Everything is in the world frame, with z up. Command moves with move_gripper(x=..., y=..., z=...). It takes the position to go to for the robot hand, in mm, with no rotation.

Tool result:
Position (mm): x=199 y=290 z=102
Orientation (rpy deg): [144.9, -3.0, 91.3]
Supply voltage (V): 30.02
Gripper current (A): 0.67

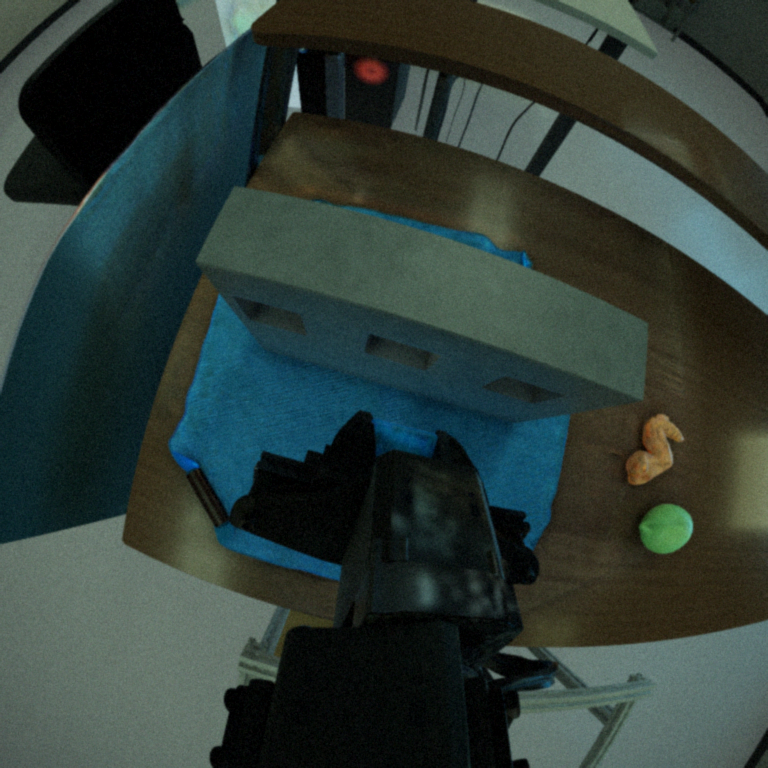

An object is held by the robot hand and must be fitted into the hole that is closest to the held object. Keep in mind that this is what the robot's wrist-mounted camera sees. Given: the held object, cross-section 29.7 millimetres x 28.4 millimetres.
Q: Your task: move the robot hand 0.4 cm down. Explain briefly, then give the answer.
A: Now at x=199 y=290 z=102
Move by x=0 y=0 z=-4
x: 199 + 0 = 199
y: 290 + 0 = 290
z: 102 - 4 = 98
=> move_gripper(x=199, y=290, z=98)
